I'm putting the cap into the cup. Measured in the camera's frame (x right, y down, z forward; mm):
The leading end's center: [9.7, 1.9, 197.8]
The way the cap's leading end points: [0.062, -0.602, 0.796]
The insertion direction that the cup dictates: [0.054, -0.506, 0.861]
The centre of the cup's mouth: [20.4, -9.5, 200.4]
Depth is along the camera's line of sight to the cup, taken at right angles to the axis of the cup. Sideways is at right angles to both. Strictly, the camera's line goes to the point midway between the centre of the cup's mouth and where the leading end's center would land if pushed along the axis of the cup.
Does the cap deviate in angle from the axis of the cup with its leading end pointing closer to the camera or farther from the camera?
Closer
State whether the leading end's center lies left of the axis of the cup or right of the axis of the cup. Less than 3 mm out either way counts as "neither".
Left
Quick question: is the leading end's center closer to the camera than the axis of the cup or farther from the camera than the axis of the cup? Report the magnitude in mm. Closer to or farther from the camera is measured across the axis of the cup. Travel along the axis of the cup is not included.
Farther, 8 mm
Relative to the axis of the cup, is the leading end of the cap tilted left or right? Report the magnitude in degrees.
Right, 0.8 deg
